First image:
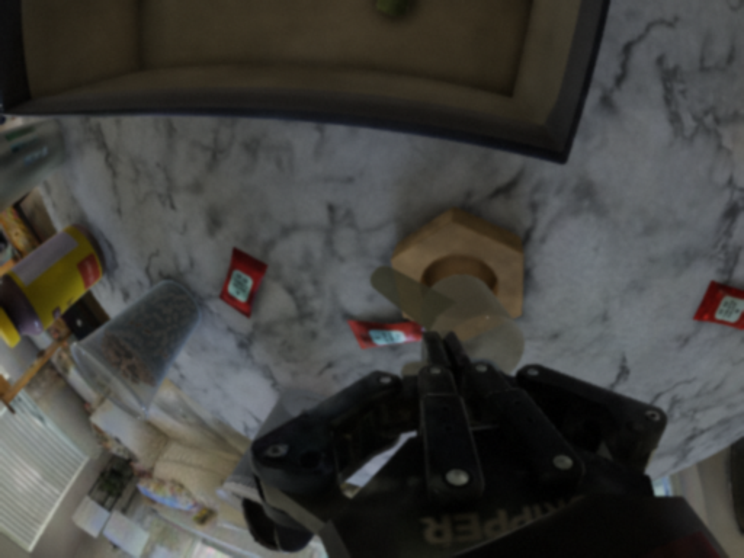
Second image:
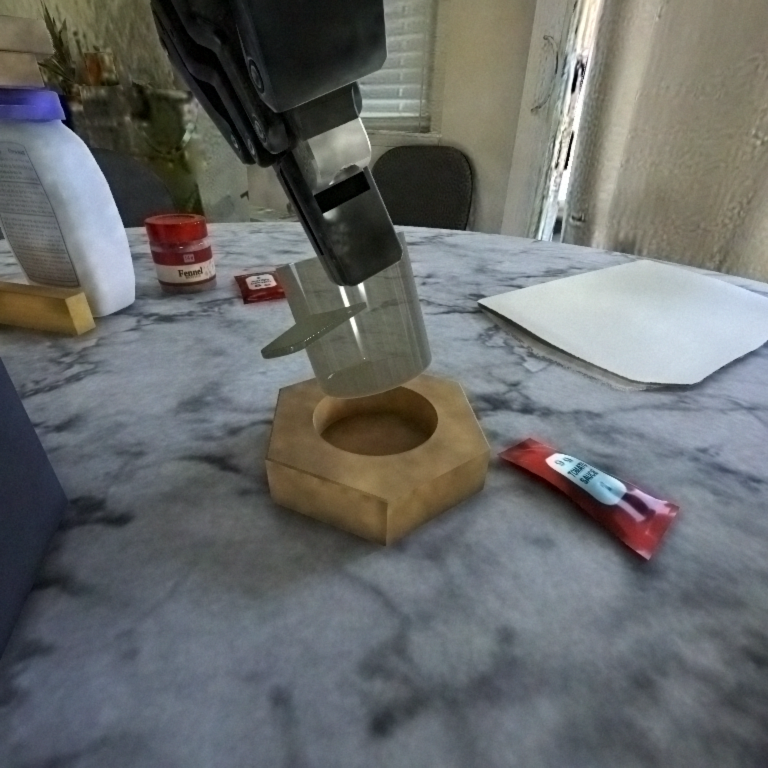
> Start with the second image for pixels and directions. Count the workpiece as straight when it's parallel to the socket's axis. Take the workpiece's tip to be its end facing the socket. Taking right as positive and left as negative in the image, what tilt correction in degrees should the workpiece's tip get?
-17°
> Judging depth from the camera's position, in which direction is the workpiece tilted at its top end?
Away from the camera's position
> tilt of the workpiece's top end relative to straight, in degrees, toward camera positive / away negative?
-12°
